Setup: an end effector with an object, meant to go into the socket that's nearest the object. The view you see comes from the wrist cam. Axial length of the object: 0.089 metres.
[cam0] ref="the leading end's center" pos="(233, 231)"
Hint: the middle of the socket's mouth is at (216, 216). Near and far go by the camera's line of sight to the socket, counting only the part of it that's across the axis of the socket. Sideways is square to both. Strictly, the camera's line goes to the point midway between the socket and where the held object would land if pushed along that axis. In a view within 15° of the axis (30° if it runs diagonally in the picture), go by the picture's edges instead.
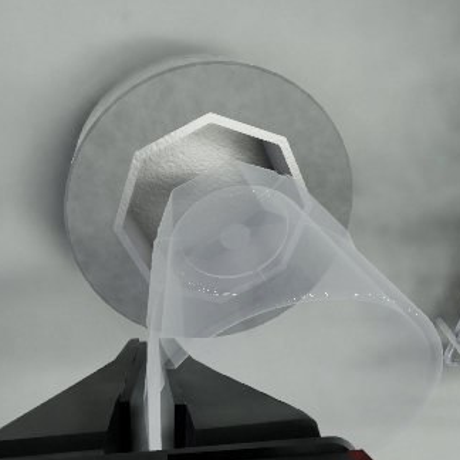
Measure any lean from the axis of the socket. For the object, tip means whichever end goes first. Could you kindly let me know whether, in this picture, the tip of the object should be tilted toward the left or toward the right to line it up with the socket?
The tip should be tilted toward the left.

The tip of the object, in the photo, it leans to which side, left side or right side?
right

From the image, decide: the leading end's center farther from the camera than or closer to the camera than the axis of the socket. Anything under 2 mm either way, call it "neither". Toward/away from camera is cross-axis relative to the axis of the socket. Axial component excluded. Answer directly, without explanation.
Farther

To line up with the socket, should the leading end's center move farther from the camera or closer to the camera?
Closer

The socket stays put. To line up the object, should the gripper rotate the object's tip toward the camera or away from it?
Rotate the tip 10° away from the camera.

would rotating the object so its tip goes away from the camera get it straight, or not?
yes

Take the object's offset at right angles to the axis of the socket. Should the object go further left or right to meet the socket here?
left

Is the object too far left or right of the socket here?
right
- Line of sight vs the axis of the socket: 24 degrees
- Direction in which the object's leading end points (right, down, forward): [-0.17, -0.58, 0.80]
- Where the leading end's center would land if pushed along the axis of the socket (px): (230, 225)
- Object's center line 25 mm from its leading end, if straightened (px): (247, 257)
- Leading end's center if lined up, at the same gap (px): (219, 221)
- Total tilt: 11 degrees
